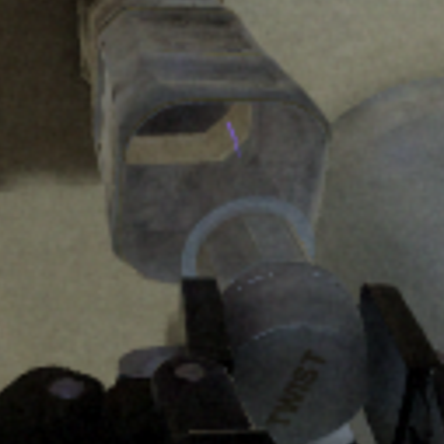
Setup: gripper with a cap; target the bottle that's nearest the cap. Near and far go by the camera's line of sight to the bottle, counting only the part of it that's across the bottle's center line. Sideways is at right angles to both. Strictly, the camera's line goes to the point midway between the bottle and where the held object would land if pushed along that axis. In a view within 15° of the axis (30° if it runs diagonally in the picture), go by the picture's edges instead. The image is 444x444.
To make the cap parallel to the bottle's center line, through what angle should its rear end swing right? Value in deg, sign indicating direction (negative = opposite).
6
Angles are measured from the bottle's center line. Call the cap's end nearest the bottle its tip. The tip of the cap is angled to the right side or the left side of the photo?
It is angled to the right side.
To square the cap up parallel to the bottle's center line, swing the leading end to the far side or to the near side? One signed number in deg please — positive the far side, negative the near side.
-6
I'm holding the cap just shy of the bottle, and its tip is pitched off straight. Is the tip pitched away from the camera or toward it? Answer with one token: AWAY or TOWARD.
AWAY
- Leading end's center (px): (284, 327)
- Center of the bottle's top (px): (269, 307)
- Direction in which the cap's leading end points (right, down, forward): [0.07, -0.42, 0.91]
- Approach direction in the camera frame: [-0.08, -0.46, 0.88]
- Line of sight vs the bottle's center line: 39°
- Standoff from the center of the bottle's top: 6.4 mm
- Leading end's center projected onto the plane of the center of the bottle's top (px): (276, 309)
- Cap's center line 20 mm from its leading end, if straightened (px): (310, 389)
